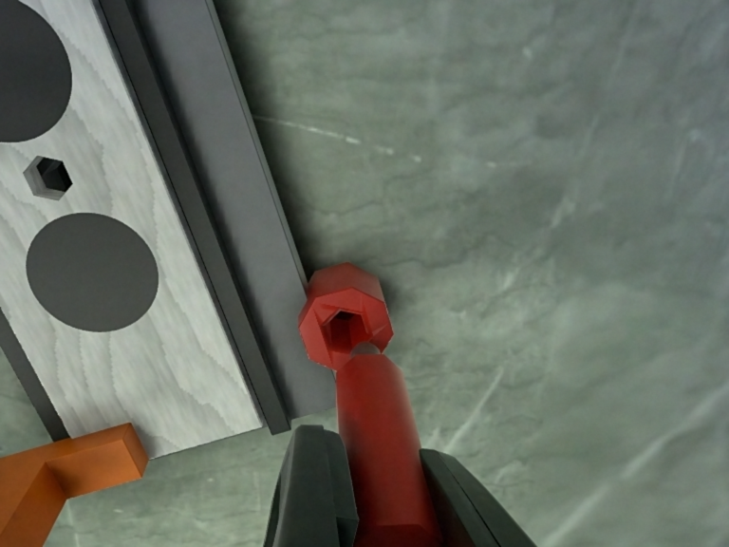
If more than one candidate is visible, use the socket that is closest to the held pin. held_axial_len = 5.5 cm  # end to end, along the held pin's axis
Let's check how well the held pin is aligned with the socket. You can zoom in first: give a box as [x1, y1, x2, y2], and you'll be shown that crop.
[270, 280, 430, 440]
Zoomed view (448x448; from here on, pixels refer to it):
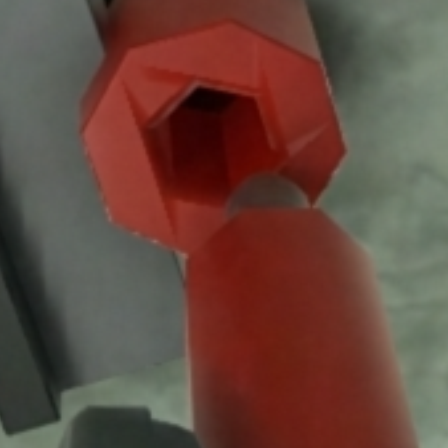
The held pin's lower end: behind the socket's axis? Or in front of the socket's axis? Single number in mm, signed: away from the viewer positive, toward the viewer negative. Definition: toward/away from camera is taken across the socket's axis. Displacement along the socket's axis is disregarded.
3.5
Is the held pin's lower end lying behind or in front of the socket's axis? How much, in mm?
Behind, 3.5 mm
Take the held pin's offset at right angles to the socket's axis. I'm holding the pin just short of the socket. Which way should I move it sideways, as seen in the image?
Left.
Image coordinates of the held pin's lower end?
[264, 194]
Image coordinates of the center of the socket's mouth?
[215, 144]
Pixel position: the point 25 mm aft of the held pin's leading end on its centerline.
[293, 395]
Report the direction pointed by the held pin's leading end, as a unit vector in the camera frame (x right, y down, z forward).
[-0.07, -0.36, 0.93]
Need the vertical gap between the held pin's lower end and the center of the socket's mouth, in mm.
2.0 mm
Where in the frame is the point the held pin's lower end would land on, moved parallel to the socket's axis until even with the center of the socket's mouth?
[262, 181]
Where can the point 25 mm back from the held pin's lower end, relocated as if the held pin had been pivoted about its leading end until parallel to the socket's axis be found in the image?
[299, 391]
